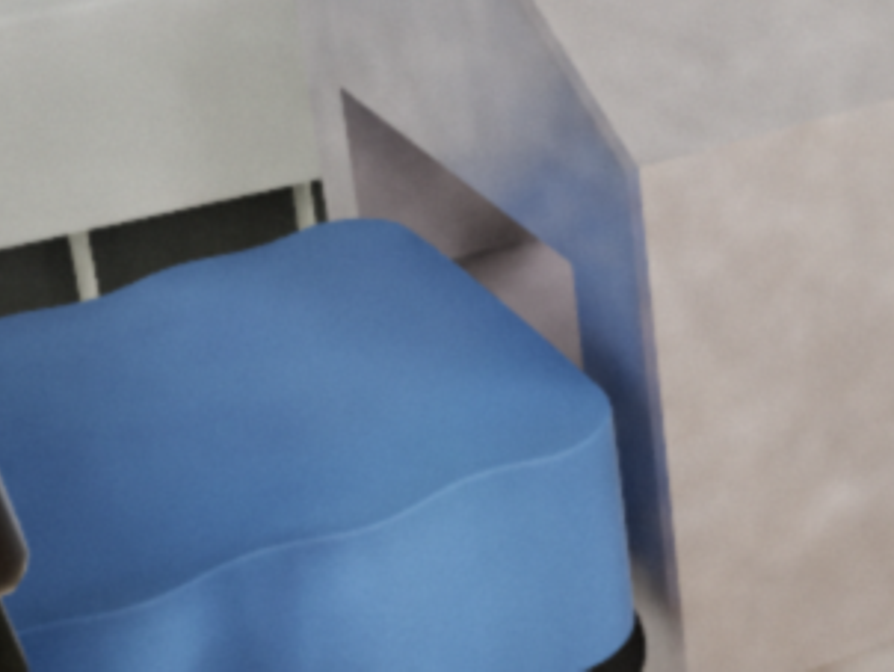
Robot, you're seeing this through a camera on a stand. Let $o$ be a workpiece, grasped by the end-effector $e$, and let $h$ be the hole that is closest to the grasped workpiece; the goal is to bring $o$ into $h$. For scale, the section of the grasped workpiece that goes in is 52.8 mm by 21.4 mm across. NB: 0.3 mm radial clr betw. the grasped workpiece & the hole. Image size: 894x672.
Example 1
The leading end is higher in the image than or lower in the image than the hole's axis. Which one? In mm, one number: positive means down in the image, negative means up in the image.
12.4
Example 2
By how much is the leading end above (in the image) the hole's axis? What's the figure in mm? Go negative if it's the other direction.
-12.4
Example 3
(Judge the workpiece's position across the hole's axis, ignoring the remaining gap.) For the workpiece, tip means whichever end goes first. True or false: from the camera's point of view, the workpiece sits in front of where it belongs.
True
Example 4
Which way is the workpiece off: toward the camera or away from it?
Toward the camera, 10.8 mm.
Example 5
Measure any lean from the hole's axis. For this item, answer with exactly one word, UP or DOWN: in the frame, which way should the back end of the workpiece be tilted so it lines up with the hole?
UP
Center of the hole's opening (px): [454, 277]
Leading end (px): [516, 409]
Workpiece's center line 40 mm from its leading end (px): [50, 571]
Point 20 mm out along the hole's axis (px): [242, 336]
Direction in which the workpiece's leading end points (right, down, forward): [0.91, -0.26, 0.32]
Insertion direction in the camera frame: [0.92, -0.23, 0.32]
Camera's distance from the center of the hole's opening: 18.0 cm
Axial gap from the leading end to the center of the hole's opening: 1.5 mm
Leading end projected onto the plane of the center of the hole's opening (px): [532, 404]
